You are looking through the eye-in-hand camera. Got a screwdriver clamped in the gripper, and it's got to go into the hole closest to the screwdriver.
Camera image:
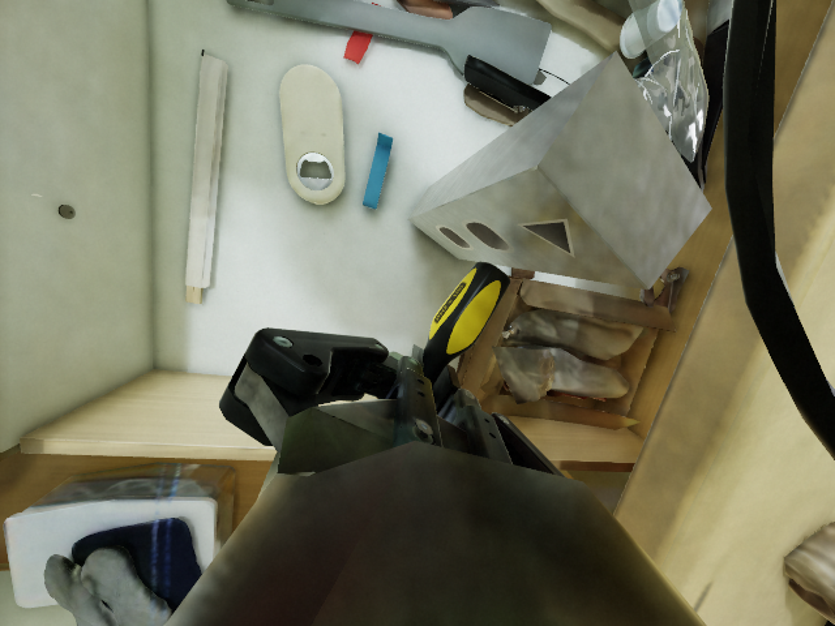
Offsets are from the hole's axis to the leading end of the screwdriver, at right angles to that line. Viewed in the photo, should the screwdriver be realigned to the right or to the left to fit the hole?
Left
